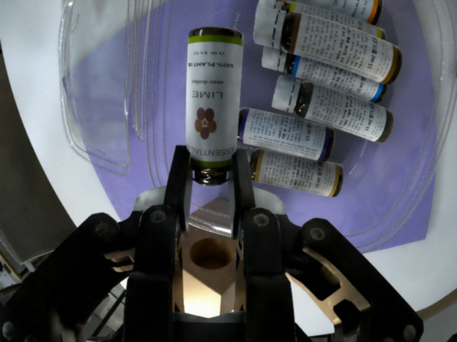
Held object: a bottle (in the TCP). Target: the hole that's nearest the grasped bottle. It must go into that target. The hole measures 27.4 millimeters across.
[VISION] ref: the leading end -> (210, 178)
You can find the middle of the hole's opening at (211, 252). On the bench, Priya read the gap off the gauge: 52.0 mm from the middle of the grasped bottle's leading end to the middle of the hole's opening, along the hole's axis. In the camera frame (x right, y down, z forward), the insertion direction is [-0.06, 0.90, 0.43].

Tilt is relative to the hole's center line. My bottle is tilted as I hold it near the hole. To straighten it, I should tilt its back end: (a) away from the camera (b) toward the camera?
b
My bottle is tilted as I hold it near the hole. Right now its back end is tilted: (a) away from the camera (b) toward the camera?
a
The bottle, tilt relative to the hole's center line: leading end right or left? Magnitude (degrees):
0°
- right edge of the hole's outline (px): (233, 253)
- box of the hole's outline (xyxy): [189, 238, 233, 269]
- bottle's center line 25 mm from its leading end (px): (211, 129)
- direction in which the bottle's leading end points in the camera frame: [-0.05, 0.91, 0.40]
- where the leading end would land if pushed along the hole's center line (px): (208, 251)
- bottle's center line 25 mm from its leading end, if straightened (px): (212, 130)
